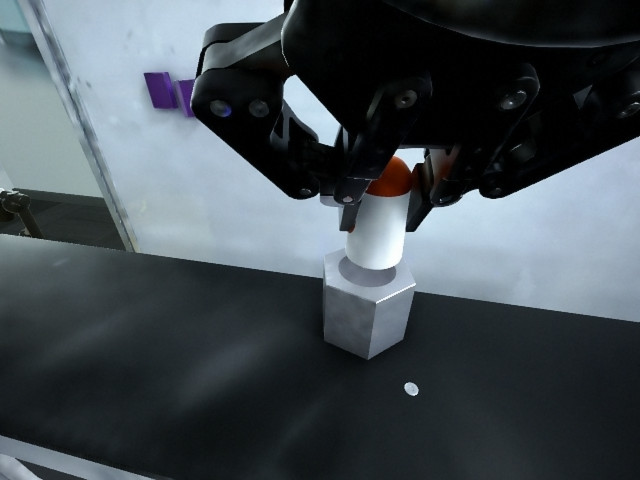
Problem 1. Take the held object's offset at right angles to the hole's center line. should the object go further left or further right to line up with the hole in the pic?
further left

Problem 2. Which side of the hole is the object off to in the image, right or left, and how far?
Right, 2 mm

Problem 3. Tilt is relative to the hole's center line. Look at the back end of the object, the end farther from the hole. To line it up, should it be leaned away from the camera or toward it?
Away

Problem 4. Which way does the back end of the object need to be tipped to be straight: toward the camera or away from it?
The back end needs to be tipped away from the camera.

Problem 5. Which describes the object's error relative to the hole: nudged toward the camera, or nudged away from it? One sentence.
It's nudged away from the camera.

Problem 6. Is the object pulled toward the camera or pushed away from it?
pushed

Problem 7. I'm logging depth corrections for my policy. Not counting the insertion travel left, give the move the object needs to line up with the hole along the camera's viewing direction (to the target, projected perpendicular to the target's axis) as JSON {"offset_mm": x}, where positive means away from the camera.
{"offset_mm": -6}
